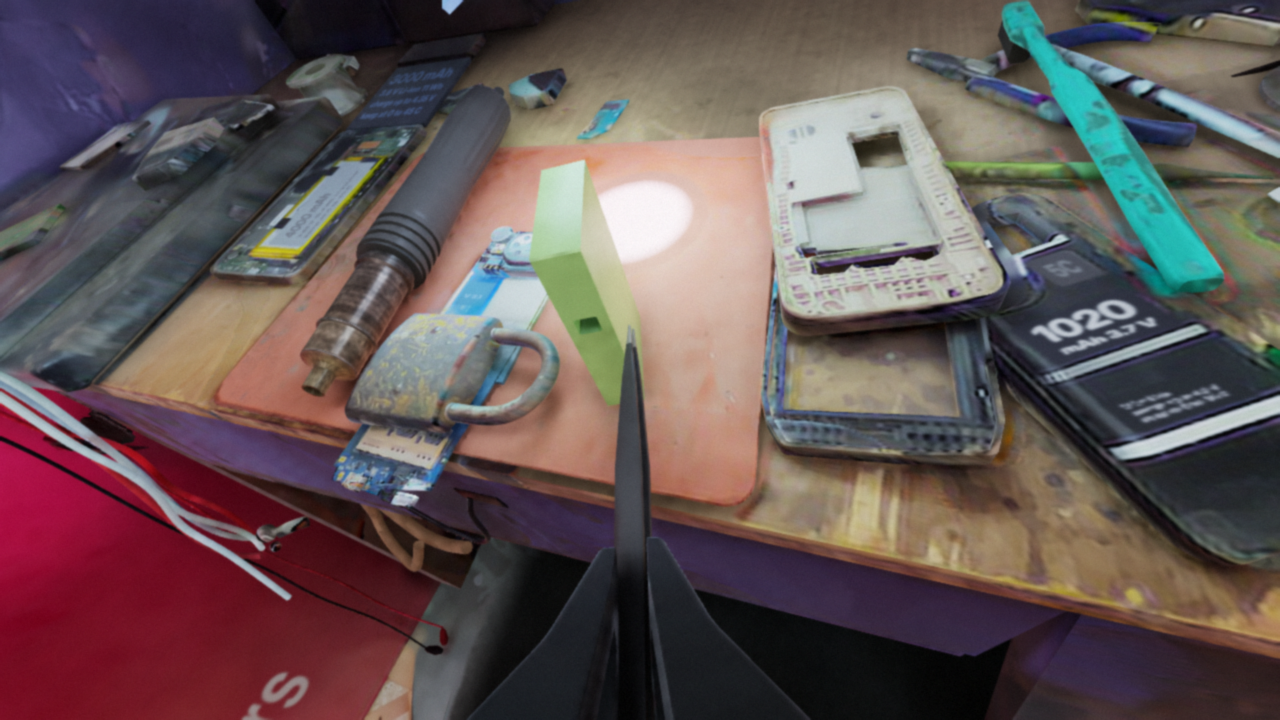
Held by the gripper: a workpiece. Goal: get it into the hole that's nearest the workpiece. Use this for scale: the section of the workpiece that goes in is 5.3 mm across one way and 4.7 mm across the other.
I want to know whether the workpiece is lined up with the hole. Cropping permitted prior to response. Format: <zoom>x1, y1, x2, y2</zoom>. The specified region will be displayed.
<zoom>530, 270, 710, 450</zoom>
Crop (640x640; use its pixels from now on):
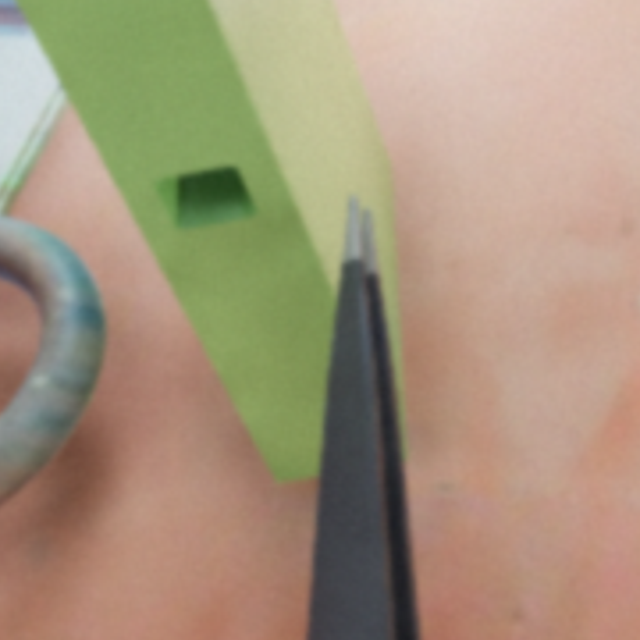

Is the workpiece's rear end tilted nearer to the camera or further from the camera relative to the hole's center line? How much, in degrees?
Further, 1 deg

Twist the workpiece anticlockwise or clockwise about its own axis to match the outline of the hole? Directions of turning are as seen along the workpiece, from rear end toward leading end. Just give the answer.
Clockwise

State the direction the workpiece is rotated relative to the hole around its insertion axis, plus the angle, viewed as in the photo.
counterclockwise, 19°

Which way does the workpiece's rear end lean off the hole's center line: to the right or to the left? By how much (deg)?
Left, 1 deg

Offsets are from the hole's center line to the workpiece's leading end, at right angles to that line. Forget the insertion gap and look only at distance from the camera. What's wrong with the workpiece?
Too close to the camera.

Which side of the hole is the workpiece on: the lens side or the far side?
the lens side

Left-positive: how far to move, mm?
12.7 mm

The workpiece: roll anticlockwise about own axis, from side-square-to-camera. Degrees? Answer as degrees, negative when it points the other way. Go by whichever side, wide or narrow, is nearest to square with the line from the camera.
33
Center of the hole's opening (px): (206, 198)
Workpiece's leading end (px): (360, 204)
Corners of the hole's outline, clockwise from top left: (151, 181), (236, 164), (259, 215), (177, 231)
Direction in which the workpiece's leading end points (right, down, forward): [-0.01, -0.81, 0.59]
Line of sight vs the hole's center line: 49 deg
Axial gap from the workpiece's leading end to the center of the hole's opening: 0.0025 m
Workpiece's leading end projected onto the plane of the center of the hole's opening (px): (359, 180)
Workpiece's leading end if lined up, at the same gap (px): (205, 221)
